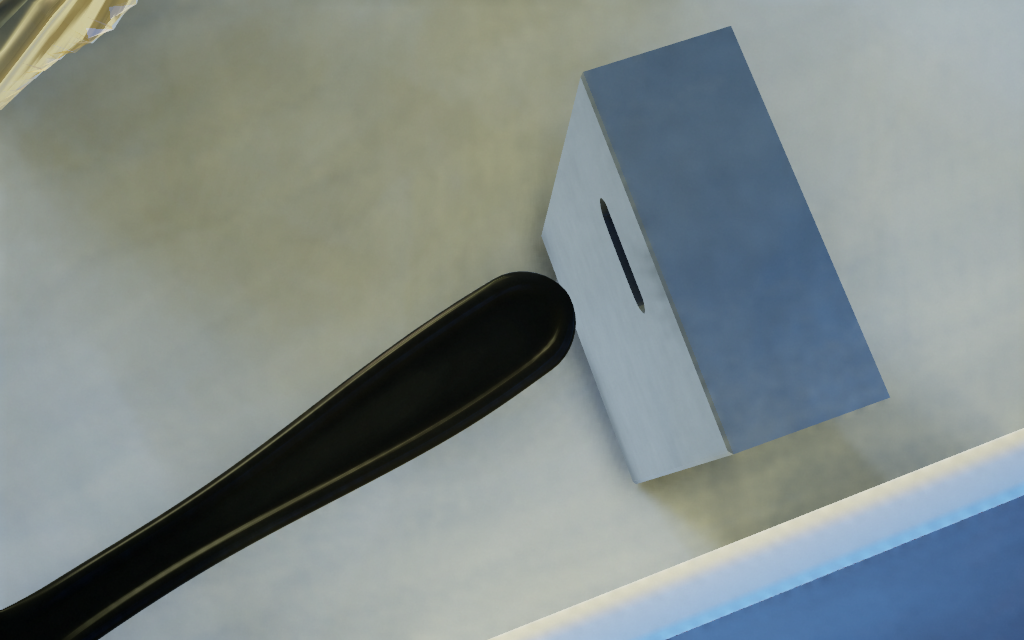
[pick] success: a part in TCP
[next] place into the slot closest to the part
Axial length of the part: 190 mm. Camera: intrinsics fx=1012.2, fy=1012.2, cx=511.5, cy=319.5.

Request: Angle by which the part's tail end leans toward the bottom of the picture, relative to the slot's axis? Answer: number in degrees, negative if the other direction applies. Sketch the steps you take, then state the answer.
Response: Leading end at [566, 293]
50 mm back along its center line: [329, 451]
If it were straight, that would be at [295, 385]
The difference has a component of 74.4 px toward the bottom of the picture
At about 5.76 px/mm, that's 74.4 / 5.76 = 12.9 mm
Its tail end leans asin(12.9 / 50) = 15° that way, so its leading end points toward the top of the picture
Answer: 15
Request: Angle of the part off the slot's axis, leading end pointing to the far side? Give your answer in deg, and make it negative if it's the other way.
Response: -2
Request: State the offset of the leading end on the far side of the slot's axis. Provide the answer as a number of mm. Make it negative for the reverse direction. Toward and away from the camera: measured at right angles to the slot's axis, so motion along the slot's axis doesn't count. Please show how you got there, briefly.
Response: Leading end at [566, 293], slot at [621, 255]
Gap along the axis ≈ 10.8 mm
Pushed straight in, it lands at [623, 274]
Its miss has a component of 4.4 px to the far side
Scale that way ≈ 1.3 px/mm
Offset = 4.4 / 1.3 = 3.4 mm
Answer: 3.4
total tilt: 15°
